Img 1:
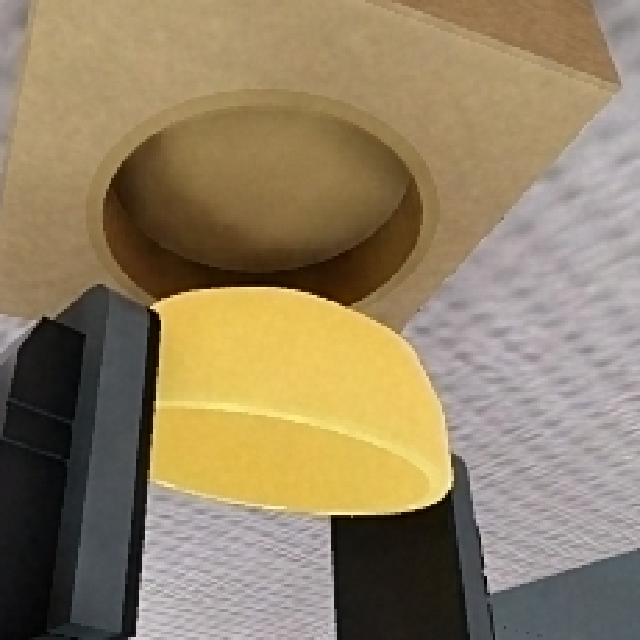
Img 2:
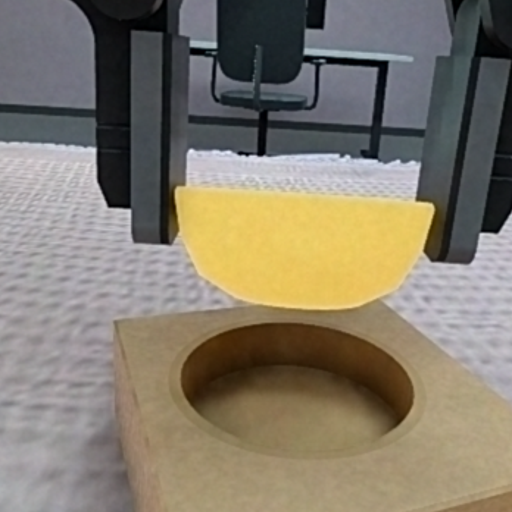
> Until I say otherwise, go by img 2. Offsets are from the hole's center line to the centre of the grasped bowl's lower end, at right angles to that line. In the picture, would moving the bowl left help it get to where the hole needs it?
No

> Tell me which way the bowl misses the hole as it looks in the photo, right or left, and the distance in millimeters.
Left, 1 millimeter

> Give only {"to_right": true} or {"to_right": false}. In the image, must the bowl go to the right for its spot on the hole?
{"to_right": true}

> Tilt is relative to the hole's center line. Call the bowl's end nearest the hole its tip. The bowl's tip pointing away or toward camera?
toward

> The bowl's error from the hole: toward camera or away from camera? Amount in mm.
Toward camera, 2 mm.
